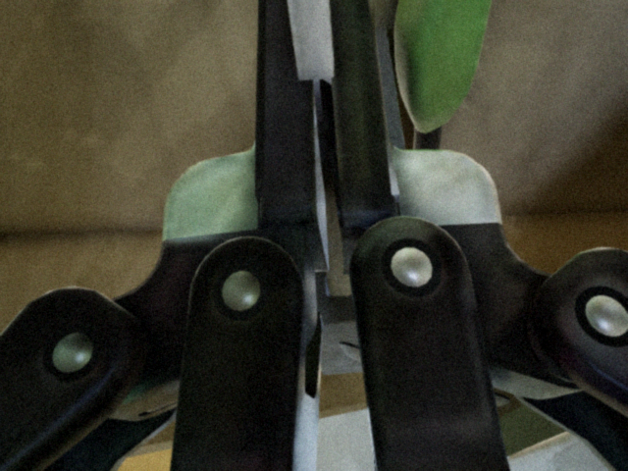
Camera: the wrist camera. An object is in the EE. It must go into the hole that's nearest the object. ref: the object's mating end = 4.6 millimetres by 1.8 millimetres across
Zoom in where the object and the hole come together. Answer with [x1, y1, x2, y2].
[230, 210, 390, 370]
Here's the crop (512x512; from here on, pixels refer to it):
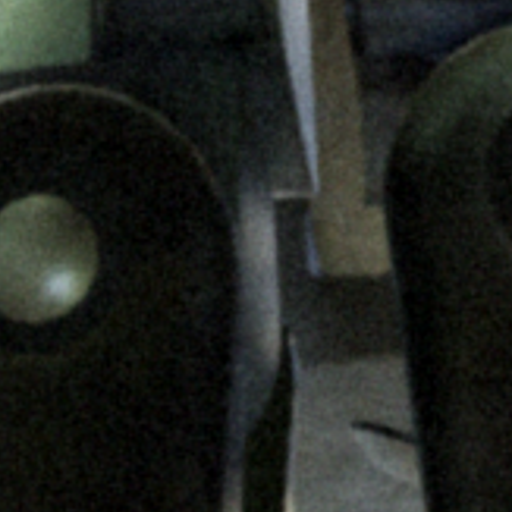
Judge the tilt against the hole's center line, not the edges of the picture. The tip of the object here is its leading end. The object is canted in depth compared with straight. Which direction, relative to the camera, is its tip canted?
Toward the camera
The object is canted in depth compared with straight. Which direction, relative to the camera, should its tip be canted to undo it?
Away from the camera
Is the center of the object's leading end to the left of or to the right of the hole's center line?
left
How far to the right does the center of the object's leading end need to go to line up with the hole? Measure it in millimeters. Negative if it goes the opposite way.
1.0
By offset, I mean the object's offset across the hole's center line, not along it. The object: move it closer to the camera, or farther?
Farther
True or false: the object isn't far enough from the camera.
True
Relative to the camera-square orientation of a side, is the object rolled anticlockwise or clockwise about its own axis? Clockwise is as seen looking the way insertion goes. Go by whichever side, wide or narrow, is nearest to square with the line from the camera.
clockwise
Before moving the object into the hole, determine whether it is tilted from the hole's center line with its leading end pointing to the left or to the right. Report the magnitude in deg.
2.4° left
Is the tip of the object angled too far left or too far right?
Too far left
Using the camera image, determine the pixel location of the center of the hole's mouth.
[365, 235]
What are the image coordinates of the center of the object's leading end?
[356, 267]
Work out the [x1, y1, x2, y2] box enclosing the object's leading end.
[320, 258, 392, 275]
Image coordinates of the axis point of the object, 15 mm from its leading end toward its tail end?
[341, 135]
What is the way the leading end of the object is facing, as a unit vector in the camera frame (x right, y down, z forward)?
[0.09, 0.59, 0.80]
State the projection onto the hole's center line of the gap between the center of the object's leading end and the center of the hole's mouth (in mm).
3.0
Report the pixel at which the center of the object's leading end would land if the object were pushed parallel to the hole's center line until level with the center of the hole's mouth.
[359, 284]
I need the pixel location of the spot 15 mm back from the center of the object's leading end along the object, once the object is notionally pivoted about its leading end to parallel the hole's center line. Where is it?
[336, 166]
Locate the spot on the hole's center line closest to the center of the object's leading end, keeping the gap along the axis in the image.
[361, 216]
